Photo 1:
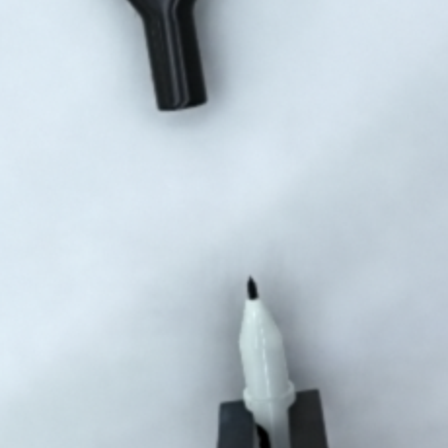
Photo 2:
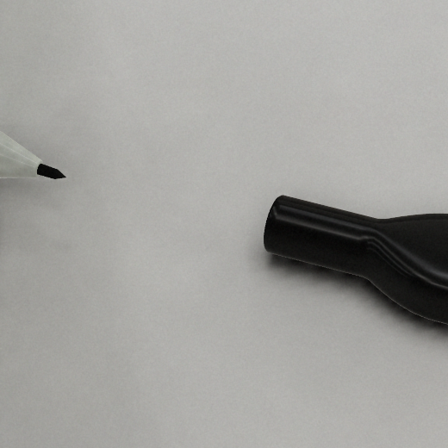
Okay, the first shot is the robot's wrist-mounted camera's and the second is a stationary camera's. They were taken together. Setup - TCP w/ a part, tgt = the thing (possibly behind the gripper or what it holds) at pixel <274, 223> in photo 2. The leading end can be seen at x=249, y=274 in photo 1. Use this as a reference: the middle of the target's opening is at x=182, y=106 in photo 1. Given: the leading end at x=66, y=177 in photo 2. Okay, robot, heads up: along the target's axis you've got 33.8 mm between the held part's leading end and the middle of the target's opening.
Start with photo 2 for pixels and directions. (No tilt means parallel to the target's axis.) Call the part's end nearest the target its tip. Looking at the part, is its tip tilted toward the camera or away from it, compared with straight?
away
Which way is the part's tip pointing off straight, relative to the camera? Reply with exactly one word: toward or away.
away
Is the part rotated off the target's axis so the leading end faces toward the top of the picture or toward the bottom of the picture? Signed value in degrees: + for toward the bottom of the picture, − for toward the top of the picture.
+3
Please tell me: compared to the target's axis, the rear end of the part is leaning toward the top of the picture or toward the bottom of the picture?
Up
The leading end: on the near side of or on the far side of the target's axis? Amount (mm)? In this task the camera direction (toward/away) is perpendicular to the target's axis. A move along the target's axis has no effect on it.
Near side, 10 mm
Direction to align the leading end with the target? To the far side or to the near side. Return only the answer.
Far side
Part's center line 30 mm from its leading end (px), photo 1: x=271, y=406
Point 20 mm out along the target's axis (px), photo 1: x=200, y=204
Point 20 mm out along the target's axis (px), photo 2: x=164, y=195
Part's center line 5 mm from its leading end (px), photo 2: x=39, y=169
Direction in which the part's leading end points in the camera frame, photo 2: [0.95, 0.29, -0.15]
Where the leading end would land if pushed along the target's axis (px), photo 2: x=254, y=224
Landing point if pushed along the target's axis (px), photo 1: x=222, y=105
